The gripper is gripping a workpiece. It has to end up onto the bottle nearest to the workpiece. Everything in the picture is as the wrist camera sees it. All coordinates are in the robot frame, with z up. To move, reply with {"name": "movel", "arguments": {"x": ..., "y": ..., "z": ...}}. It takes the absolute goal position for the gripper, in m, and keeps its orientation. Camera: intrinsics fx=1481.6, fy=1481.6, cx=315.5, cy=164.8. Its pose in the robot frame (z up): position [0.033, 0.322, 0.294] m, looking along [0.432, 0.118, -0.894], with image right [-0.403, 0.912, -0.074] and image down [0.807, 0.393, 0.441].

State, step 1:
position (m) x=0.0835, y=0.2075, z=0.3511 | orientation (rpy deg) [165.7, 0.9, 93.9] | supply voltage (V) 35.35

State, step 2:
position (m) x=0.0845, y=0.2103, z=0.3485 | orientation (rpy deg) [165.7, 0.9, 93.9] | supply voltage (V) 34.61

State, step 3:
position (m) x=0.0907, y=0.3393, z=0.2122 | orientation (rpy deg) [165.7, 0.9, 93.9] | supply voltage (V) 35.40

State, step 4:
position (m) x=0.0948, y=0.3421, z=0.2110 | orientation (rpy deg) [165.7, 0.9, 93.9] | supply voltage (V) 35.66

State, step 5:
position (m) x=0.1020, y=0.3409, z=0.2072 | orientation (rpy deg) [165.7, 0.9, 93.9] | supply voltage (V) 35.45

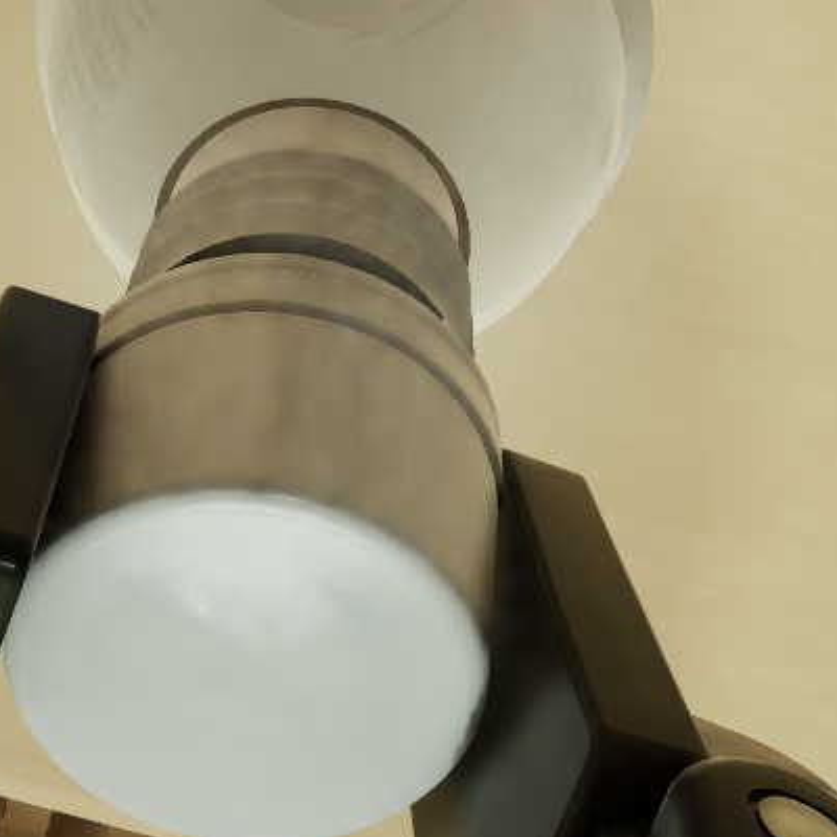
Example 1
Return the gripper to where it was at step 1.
{"name": "movel", "arguments": {"x": 0.0835, "y": 0.2075, "z": 0.3511}}
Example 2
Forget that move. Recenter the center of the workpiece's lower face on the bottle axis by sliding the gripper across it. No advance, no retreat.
{"name": "movel", "arguments": {"x": 0.0971, "y": 0.3398, "z": 0.2072}}
